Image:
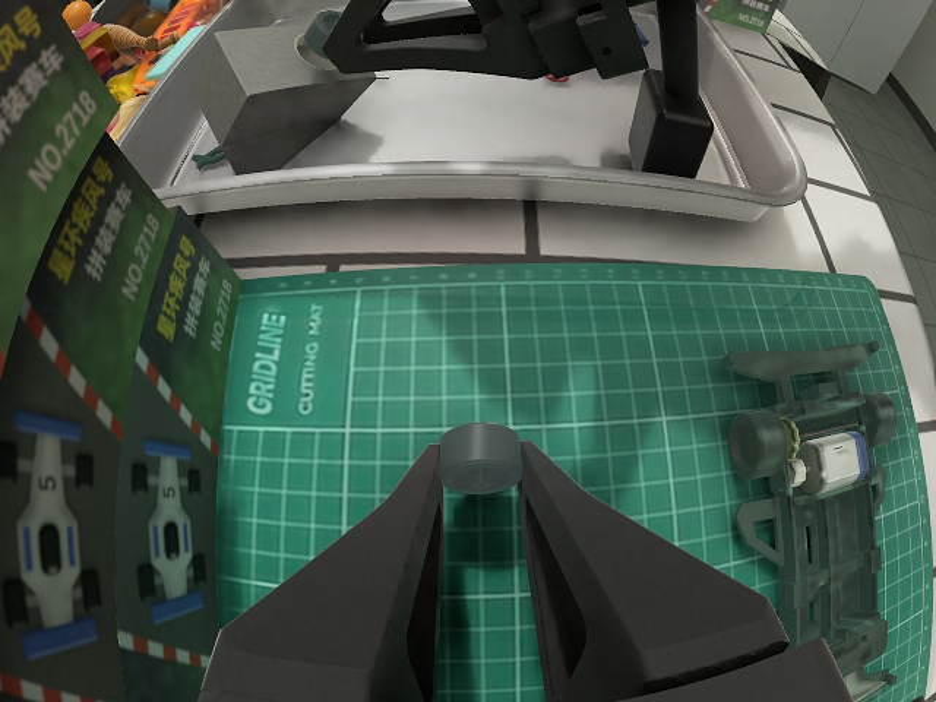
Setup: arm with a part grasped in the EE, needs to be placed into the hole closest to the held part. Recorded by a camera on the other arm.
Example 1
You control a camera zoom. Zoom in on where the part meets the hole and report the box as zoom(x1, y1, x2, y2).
zoom(240, 0, 390, 150)
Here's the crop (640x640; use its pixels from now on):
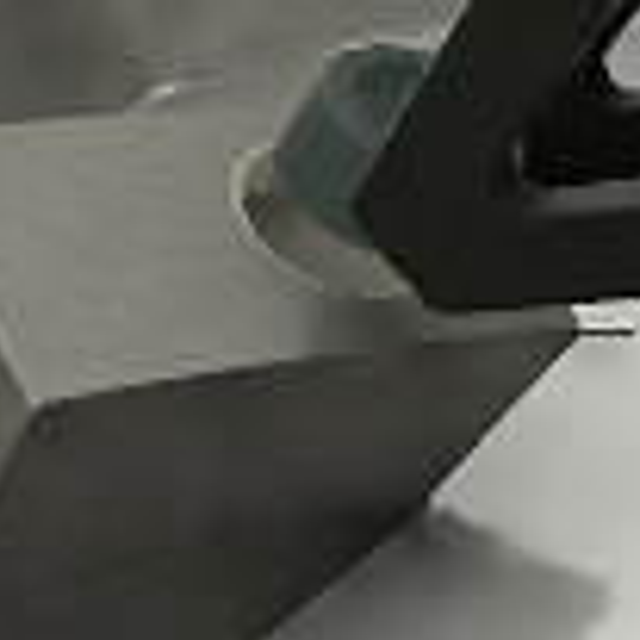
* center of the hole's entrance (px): (339, 218)
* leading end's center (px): (372, 191)
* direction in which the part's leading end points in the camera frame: [-0.64, 0.26, 0.72]
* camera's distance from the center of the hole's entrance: 20.3 cm
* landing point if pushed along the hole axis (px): (322, 255)

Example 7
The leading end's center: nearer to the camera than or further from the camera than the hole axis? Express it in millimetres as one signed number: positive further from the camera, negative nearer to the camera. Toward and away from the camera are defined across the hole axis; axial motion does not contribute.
-6.7
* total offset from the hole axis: 6.8 mm
